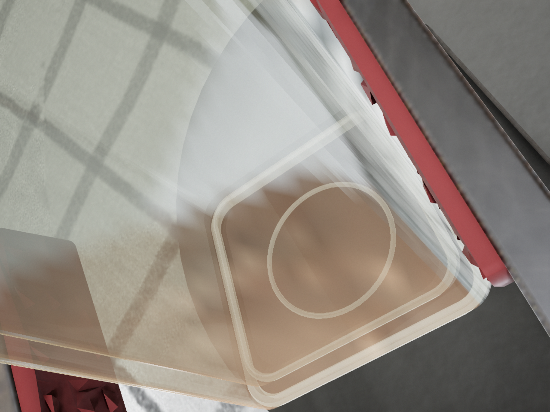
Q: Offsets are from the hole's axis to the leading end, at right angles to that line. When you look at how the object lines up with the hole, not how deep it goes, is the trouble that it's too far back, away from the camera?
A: Yes

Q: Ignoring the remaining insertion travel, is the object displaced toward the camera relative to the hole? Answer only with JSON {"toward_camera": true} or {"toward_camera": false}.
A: {"toward_camera": false}

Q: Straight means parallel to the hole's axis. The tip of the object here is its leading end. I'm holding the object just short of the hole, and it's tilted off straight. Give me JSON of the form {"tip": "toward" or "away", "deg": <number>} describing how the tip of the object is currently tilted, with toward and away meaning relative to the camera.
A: {"tip": "toward", "deg": 10}

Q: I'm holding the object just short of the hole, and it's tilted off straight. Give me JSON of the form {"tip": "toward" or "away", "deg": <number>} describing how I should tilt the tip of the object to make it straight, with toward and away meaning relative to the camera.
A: {"tip": "away", "deg": 10}

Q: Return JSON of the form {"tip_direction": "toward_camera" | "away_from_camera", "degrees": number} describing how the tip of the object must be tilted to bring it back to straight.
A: {"tip_direction": "away_from_camera", "degrees": 10}

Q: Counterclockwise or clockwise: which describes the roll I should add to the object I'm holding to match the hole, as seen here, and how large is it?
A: Counterclockwise, 6°.

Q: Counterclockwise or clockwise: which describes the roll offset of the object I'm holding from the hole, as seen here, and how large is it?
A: Clockwise, 6°.

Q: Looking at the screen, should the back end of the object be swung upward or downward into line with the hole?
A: downward

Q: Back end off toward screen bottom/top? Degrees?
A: Toward screen top, 15°

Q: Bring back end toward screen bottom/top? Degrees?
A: Toward screen bottom, 15°

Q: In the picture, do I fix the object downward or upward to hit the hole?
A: Fix it upward in the picture.
